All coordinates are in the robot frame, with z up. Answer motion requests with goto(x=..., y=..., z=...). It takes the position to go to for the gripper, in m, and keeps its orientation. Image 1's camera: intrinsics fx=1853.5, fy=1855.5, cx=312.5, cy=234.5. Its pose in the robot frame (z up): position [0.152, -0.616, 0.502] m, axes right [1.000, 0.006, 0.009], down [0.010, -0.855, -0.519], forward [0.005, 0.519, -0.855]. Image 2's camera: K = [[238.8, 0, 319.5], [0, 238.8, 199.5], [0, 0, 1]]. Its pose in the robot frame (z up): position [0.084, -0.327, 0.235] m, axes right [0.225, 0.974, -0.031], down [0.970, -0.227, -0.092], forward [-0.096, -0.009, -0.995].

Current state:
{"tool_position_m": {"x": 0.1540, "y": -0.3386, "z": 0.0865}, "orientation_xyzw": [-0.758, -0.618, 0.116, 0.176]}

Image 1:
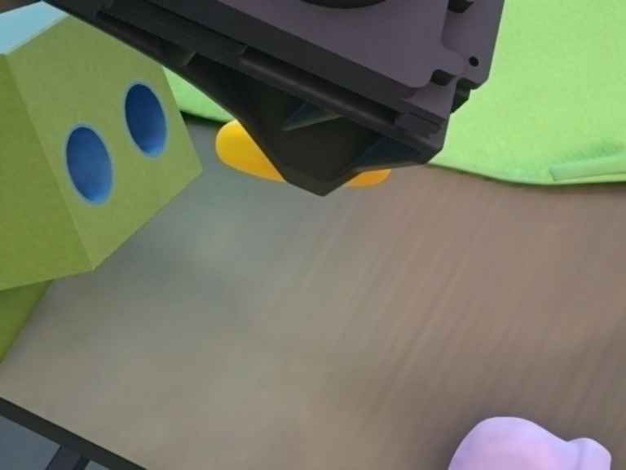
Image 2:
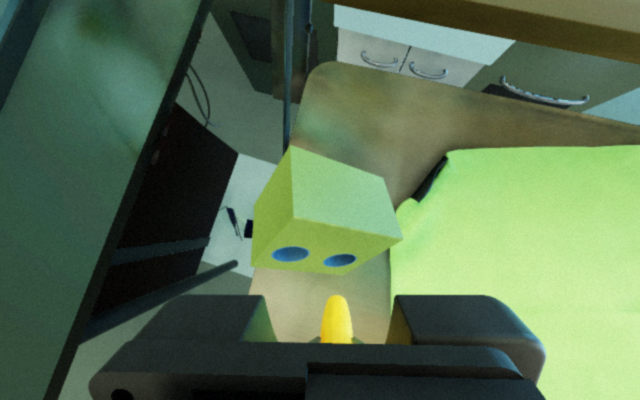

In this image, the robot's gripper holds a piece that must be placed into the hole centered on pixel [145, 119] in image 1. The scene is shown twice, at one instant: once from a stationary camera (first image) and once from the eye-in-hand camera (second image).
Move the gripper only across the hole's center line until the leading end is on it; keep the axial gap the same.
goto(x=0.1489, y=-0.3332, z=0.0963)
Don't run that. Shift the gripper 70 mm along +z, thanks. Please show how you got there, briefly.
Now at {"x": 0.1540, "y": -0.3386, "z": 0.0865}
Move by {"x": 0.0000, "y": 0.0000, "z": 0.0700}
x: 0.1540 + 0.0000 = 0.1540
y: -0.3386 + 0.0000 = -0.3386
z: 0.0865 + 0.0700 = 0.1565
Answer: goto(x=0.1540, y=-0.3386, z=0.1565)
